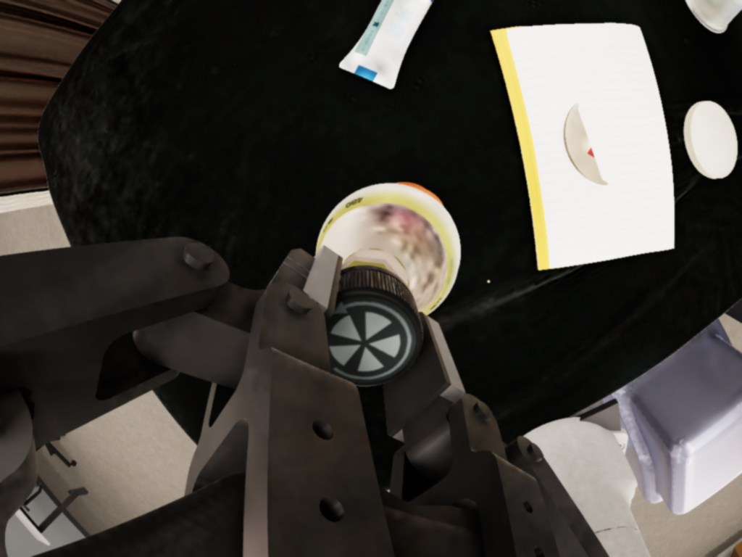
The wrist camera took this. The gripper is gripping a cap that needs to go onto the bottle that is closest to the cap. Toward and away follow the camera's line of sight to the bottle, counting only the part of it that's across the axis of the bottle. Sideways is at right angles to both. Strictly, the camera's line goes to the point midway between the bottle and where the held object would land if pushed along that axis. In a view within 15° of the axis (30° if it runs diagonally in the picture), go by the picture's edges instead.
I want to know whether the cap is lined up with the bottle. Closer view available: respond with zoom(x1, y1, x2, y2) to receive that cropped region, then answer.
zoom(260, 210, 470, 420)
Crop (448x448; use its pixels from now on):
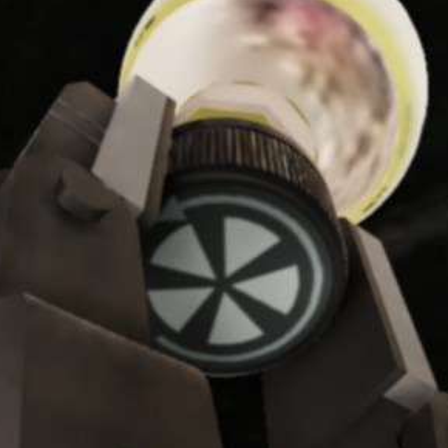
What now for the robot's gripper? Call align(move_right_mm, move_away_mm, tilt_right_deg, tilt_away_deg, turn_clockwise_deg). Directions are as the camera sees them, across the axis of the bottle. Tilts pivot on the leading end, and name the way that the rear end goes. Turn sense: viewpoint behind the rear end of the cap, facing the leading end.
align(-2.1, -4.1, -12, -2, 0)
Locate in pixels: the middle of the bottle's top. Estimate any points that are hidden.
(226, 182)
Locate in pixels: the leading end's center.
(222, 221)
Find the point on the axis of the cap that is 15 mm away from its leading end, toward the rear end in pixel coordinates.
(222, 278)
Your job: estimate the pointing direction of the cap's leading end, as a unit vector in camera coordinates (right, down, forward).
[-0.02, -0.38, 0.92]
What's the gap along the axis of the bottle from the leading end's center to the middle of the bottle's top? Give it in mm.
4.0 mm
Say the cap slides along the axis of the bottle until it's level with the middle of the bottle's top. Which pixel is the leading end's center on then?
(226, 211)
